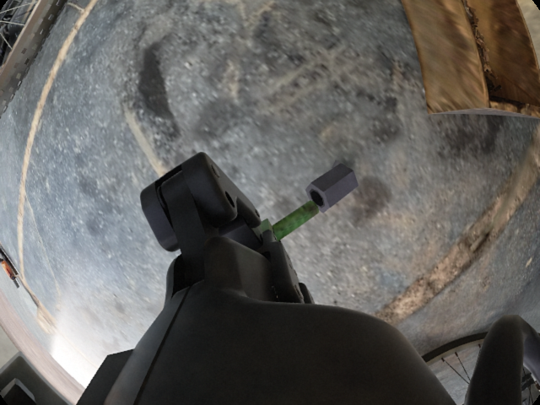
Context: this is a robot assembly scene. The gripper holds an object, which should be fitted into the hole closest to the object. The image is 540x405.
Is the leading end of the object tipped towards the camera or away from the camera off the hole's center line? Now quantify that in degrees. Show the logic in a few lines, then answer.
If it were straight, the object would be seen about 63° from end-on
It's seen about 67° from end-on
Its rear end leans 67 - 63 = 4° away from the camera, so its leading end points towards the camera
=> Towards, 4°
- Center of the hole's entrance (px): [316, 198]
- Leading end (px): [314, 206]
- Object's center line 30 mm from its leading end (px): [284, 227]
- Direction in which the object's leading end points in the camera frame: [0.82, -0.52, 0.24]
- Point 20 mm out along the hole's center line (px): [298, 211]
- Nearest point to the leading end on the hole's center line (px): [311, 202]
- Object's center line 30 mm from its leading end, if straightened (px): [285, 227]
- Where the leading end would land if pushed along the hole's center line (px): [319, 202]
